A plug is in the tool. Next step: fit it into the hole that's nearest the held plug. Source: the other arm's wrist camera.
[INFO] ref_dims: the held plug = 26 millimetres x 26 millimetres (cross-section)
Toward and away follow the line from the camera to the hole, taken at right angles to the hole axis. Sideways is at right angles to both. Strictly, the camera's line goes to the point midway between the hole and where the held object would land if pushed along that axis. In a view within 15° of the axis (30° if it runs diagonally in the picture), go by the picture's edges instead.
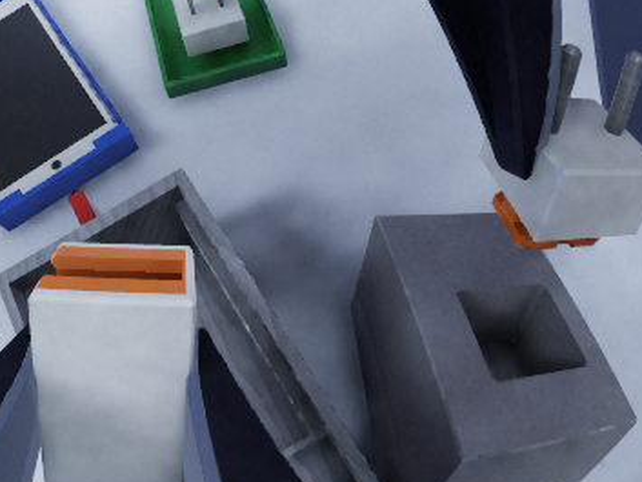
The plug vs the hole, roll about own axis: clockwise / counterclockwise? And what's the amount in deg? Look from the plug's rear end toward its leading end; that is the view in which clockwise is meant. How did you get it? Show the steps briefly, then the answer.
Across its leading end, its midline runs from x=501, y=224 to x=585, y=221
Matched to the hole, that would run from x=501, y=225 to x=585, y=220
So it's rolled about 1° clockwise
Answer: clockwise, 1°

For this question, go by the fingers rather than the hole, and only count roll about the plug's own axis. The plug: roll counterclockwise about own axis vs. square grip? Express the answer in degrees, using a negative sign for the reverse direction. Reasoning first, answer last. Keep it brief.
Across its leading end, its midline runs from x=501, y=224 to x=585, y=221
Square in the fingers, that would run from x=502, y=225 to x=584, y=220
So it's rolled about 2° clockwise
Answer: -2

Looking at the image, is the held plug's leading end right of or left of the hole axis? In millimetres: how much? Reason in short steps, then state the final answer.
Leading end at x=545, y=223, hole at x=522, y=328
Gap along the axis ≈ 30.2 mm
Pushed straight in, it lands at x=495, y=329
Its miss has a component of 23.3 px left
Scale that way ≈ 4.1 px/mm
Offset = 23.3 / 4.1 = 5.7 mm
Answer: left, 5.7 mm

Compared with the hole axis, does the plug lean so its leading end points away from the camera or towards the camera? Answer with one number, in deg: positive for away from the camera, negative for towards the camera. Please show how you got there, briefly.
If it were straight, the plug would be seen about 59° from end-on
It's seen about 58° from end-on
Its rear end leans 59 - 58 = 1° towards the camera, so its leading end points away from the camera
Answer: 1

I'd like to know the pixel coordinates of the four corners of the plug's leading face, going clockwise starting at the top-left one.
x=485, y=198, x=567, y=197, x=603, y=247, x=518, y=253

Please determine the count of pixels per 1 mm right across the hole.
4.0

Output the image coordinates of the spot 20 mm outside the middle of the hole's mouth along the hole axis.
x=556, y=262

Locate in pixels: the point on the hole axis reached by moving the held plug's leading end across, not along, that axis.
x=574, y=223

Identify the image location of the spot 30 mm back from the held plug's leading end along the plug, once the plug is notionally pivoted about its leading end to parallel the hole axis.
x=595, y=80
